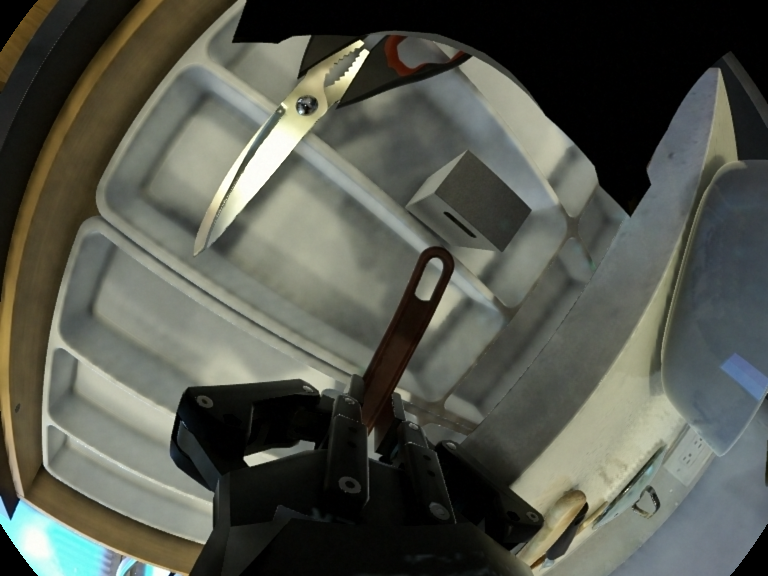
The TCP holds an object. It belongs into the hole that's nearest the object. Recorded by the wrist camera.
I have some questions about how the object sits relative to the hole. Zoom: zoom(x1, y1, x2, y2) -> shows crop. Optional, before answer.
zoom(340, 120, 570, 350)
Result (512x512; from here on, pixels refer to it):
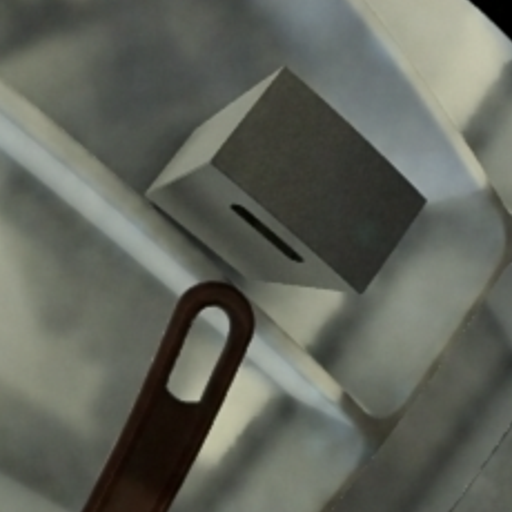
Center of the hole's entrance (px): [267, 233]
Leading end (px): [230, 284]
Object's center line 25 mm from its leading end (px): [186, 380]
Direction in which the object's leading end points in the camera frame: [0.42, -0.91, -0.05]
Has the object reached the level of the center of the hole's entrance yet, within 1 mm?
No
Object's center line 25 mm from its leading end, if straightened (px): [166, 368]
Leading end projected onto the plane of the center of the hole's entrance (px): [265, 238]
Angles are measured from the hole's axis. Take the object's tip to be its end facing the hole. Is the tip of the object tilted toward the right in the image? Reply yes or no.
no
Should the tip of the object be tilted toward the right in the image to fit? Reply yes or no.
yes
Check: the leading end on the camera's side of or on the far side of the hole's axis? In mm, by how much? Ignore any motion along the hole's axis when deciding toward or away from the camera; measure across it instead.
Hard to tell from this view: somewhere between 1 mm to the far side and 11 mm to the far side. I'd look again from closer, or from another side.
